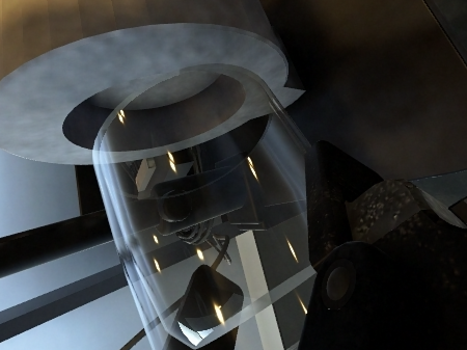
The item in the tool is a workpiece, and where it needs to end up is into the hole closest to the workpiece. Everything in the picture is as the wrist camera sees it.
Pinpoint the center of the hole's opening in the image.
(165, 120)

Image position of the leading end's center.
(196, 143)

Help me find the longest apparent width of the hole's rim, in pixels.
187 px

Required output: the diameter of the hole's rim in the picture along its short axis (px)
72 px

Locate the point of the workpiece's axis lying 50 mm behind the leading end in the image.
(255, 263)

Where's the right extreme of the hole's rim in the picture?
(244, 100)

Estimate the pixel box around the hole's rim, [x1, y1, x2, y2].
[62, 71, 245, 151]

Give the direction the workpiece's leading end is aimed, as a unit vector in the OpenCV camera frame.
[-0.45, -0.64, 0.62]

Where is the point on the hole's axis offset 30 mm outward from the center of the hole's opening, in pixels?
(181, 184)

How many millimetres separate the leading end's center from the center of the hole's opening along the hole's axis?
16 mm

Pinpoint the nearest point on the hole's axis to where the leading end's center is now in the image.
(173, 153)

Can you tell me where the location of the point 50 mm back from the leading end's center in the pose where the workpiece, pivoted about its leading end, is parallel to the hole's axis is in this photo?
(233, 273)

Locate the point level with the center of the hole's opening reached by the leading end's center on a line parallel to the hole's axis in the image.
(186, 109)

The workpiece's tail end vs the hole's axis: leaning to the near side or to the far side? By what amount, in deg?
near side, 22.5 degrees

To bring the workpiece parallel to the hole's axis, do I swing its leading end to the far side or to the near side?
near side

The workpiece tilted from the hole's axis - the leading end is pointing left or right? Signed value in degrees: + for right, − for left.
-7.2

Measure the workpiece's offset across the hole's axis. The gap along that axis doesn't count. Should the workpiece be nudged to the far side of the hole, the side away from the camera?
Yes

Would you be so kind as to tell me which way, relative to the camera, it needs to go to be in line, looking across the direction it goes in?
Away from the camera
